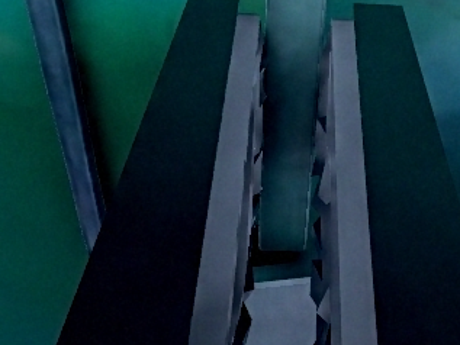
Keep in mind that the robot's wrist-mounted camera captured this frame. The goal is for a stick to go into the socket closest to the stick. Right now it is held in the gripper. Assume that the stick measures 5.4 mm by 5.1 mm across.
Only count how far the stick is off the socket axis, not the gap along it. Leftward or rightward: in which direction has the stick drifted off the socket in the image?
Rightward

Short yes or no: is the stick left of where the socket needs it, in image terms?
No

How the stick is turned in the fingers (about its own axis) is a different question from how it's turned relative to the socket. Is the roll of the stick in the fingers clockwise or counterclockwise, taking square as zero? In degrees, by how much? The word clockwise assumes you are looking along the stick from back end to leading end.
counterclockwise, 2°

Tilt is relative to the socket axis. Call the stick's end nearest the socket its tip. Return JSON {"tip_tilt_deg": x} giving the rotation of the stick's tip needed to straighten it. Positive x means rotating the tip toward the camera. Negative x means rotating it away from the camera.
{"tip_tilt_deg": 16}

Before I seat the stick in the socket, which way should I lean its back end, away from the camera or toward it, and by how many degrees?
Away from the camera, by 16 degrees.

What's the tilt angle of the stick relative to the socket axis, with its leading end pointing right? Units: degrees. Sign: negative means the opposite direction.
-8

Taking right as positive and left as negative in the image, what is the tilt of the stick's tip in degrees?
-8°

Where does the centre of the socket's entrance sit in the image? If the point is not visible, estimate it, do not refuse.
(266, 243)

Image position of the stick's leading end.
(282, 232)

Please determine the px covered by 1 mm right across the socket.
9.1

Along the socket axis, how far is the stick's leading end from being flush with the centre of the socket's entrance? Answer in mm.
1.1 mm

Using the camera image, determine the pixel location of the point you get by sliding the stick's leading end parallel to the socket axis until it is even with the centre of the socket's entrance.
(283, 241)
